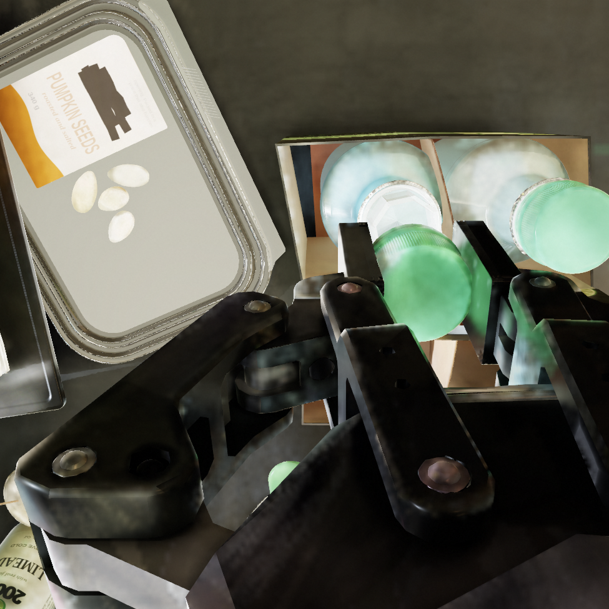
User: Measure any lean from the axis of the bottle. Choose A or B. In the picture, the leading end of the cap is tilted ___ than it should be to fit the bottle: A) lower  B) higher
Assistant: B

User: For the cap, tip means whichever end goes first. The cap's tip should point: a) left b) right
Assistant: b

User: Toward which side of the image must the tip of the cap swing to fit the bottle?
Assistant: Right

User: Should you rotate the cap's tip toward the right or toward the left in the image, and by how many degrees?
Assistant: Toward the right, 2°

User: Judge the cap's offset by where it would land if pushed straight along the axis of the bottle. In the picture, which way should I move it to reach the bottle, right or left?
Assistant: right

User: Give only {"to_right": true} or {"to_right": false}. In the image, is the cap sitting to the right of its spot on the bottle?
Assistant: {"to_right": false}

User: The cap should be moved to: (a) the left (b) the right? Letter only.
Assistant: b

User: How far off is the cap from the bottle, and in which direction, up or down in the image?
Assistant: 6.9 mm down

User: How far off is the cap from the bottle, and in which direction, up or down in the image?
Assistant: 6.9 mm down
